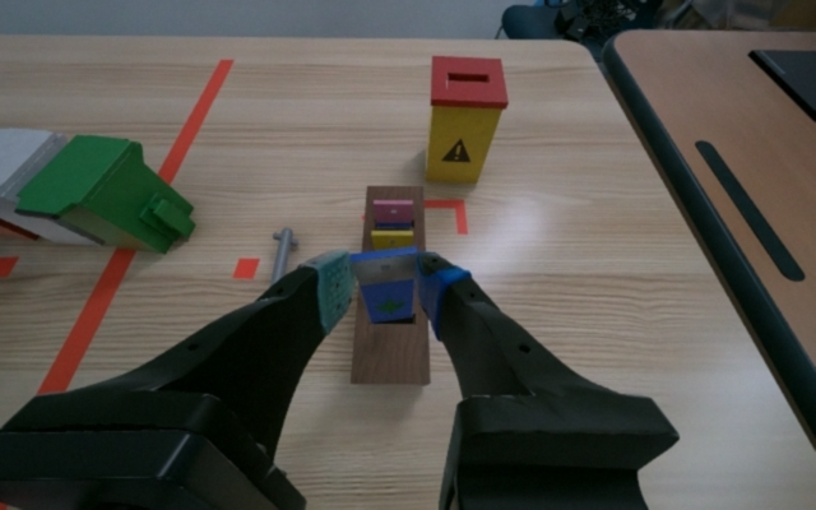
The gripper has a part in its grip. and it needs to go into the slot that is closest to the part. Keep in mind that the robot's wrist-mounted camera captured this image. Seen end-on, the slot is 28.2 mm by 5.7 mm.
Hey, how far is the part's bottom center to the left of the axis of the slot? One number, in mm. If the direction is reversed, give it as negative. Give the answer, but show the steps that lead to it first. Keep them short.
Bottom at (391, 317), slot at (392, 319)
Gap along the axis ≈ 3.0 mm
Pushed straight in, it lands at (391, 318)
Its miss has a component of 0.3 px to the left
Scale that way ≈ 1.58 px/mm
Offset = 0.3 / 1.58 = 0.2 mm
Final answer: 0.2

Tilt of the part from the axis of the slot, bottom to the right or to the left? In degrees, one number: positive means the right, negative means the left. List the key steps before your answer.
Bottom at (391, 317)
50 mm back along its center line: (387, 282)
If it were straight, that would be at (386, 290)
The difference has a component of 0.2 px to the right
At about 2.16 px/mm, that's 0.2 / 2.16 = 0.1 mm
Its top leans asin(0.1 / 50) = 0° that way
Final answer: 0

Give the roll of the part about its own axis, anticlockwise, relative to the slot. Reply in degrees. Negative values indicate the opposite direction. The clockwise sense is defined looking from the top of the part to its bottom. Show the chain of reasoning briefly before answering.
Across its bottom, its midline runs from (370, 320) to (411, 314)
Matched to the slot, that would run from (370, 317) to (412, 317)
So it's rolled about 8° anticlockwise
Final answer: 8

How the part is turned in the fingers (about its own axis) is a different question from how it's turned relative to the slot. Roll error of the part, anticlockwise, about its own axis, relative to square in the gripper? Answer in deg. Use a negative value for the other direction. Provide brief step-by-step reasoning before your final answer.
Across its bottom, its midline runs from (370, 320) to (411, 314)
Square in the fingers, that would run from (370, 317) to (412, 317)
So it's rolled about 8° anticlockwise
Final answer: 8

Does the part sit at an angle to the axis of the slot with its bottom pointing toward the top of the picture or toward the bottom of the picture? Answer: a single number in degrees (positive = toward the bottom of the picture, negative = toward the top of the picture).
5

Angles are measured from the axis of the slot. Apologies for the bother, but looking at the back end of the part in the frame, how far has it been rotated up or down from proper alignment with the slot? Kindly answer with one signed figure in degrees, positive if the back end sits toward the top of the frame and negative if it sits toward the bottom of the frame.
+5°

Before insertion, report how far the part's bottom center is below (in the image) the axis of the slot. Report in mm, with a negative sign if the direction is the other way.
-0.3

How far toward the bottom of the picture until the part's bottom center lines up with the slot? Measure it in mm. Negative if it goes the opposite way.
0.3
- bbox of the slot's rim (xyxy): [368, 314, 414, 324]
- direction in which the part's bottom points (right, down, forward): [-0.01, 0.52, 0.85]
